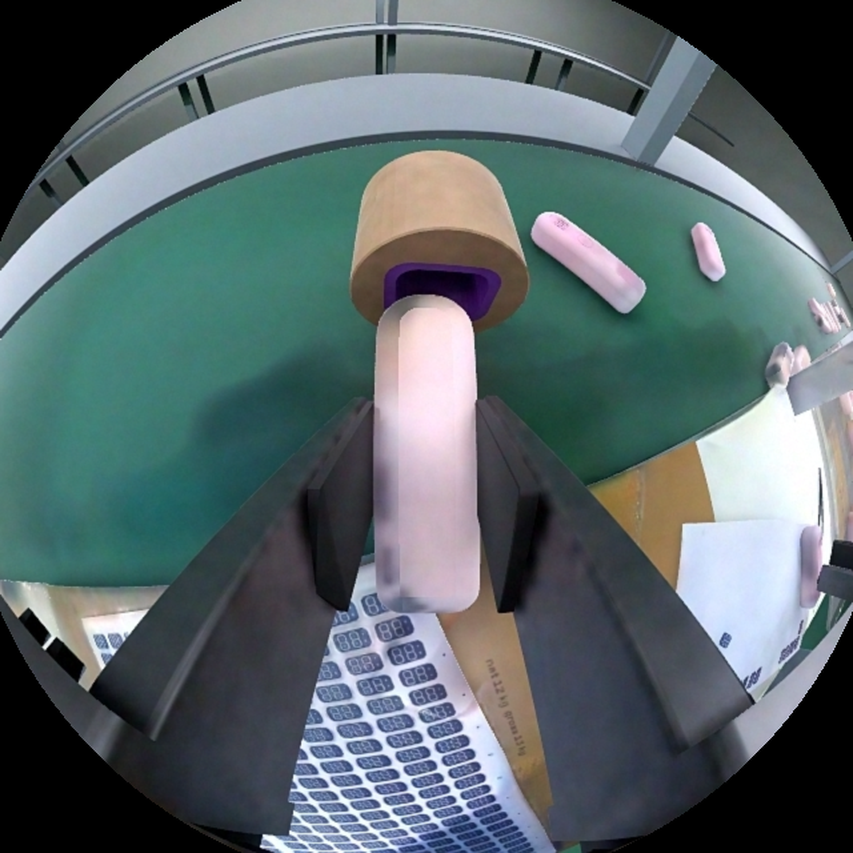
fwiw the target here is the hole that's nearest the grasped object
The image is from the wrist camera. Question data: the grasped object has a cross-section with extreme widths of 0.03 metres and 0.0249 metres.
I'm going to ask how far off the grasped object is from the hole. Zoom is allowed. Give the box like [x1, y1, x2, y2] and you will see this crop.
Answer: [140, 200, 580, 640]
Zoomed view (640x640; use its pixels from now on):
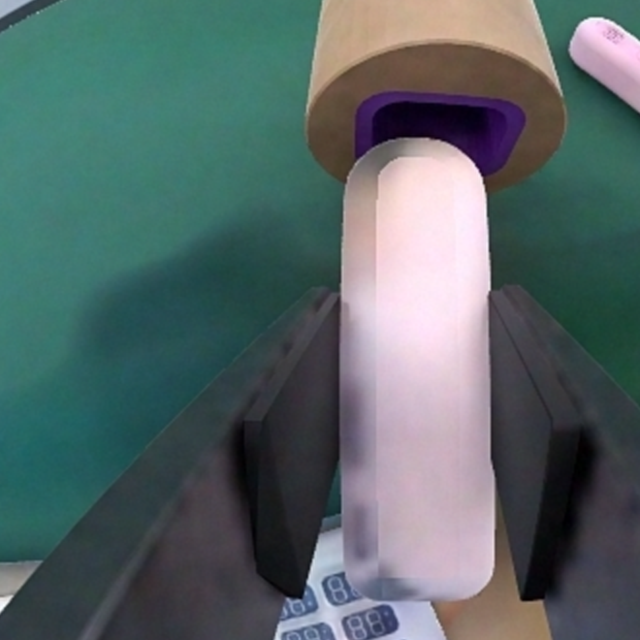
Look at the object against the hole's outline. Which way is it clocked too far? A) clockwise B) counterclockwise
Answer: B
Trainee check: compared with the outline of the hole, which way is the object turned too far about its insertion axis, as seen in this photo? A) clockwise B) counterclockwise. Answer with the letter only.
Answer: B
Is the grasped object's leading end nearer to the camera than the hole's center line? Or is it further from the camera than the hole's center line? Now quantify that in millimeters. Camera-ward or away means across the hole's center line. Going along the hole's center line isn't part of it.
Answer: further, 2 mm
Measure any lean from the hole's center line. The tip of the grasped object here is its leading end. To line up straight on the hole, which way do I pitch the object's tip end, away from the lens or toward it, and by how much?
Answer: Away from the lens, 6°
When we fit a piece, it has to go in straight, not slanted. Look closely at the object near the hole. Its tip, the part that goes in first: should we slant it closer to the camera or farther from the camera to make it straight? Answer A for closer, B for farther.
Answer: B
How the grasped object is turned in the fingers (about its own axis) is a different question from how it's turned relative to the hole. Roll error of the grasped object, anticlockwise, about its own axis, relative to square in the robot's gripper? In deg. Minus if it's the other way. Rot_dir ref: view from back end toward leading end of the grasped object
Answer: -2
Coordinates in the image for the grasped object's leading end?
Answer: (414, 155)
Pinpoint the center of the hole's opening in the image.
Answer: (437, 139)
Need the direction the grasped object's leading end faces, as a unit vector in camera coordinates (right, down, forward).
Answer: [-0.01, -0.99, 0.15]
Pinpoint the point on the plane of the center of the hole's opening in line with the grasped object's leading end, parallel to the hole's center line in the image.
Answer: (413, 145)
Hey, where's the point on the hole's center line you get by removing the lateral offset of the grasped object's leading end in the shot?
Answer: (437, 149)
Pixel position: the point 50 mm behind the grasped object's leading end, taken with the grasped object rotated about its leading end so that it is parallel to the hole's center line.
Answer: (422, 368)
